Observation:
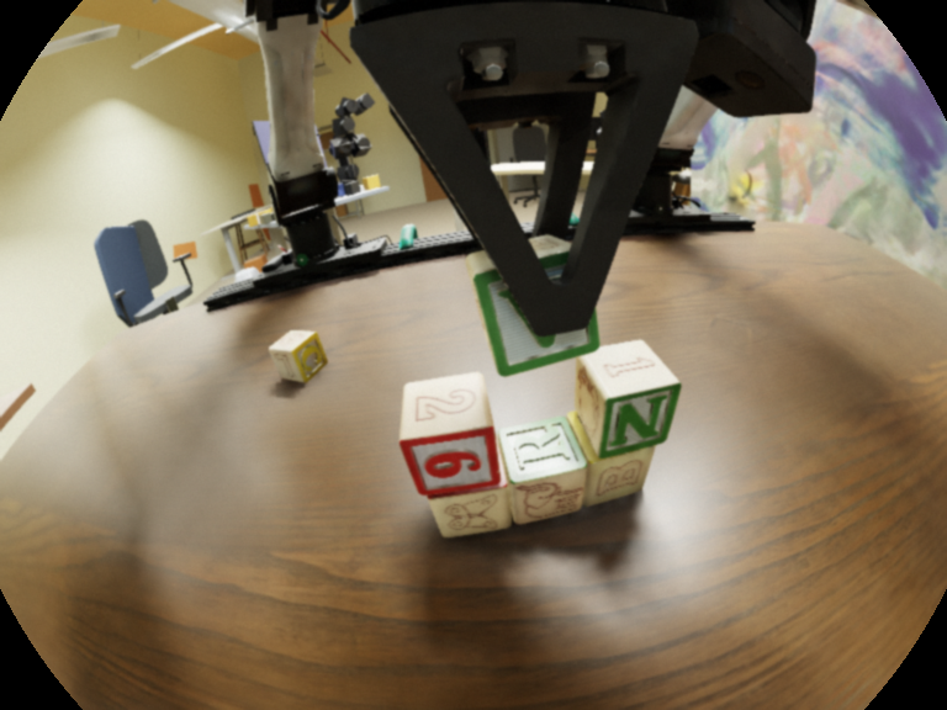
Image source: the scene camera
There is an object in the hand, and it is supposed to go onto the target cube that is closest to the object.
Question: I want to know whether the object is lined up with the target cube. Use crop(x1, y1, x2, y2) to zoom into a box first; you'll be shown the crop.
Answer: crop(420, 320, 660, 560)
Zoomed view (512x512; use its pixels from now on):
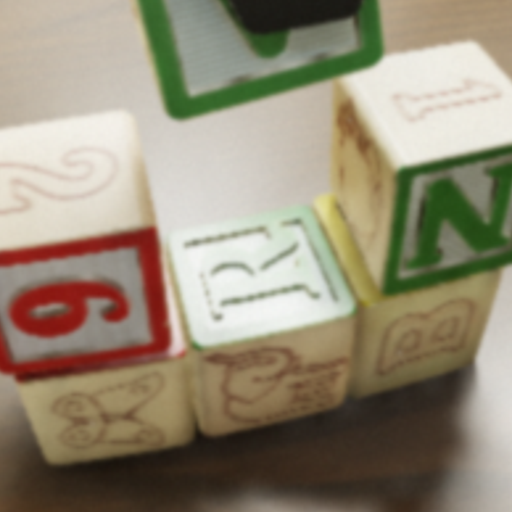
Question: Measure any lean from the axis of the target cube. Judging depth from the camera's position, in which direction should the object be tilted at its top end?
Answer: Toward the camera's position
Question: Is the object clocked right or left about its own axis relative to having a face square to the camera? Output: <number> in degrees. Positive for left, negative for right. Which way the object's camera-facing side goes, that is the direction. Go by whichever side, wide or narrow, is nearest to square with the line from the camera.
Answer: -10
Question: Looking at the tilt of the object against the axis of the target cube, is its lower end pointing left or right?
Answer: Right
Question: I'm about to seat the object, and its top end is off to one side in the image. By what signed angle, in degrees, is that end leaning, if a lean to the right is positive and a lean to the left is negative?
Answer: -8°
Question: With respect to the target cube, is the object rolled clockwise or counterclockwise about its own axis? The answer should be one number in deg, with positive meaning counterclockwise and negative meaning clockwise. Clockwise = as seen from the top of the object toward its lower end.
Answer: -1
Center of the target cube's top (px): (256, 269)
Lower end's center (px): (252, 50)
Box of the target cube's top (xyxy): [161, 199, 363, 351]
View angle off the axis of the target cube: 42°
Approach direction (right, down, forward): [0.13, 0.84, 0.53]
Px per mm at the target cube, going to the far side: 4.0
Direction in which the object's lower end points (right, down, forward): [0.25, 0.87, 0.42]
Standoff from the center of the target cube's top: 47 mm
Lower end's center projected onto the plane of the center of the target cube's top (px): (258, 270)
